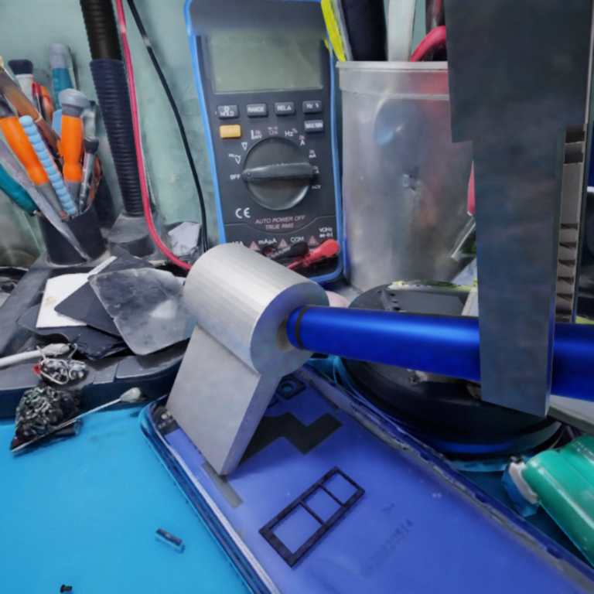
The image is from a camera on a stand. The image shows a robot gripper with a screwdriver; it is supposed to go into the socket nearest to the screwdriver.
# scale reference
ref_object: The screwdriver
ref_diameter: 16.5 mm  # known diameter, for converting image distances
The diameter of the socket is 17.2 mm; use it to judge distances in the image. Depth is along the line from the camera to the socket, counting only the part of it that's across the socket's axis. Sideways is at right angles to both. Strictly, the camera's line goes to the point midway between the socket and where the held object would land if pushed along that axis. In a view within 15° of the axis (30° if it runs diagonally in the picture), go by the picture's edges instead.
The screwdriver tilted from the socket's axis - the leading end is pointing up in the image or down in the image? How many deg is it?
18 deg down

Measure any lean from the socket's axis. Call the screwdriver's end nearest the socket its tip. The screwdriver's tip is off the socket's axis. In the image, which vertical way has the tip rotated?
Down

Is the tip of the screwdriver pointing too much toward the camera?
No

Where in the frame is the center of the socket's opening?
[293, 331]

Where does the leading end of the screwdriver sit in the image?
[299, 326]

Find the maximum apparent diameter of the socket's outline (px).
46

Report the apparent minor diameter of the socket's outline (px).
28

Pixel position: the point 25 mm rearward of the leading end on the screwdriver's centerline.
[354, 333]

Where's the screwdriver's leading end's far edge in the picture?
[312, 334]

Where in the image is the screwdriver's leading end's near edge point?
[285, 318]

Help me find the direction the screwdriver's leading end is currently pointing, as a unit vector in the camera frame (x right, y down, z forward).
[-0.71, -0.04, 0.70]

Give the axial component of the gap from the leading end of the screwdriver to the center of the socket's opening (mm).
2.2

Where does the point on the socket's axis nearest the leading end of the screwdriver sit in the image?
[297, 333]

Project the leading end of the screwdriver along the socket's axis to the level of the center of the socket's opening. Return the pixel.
[295, 324]

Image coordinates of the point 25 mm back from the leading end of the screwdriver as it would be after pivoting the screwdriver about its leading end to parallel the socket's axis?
[350, 359]
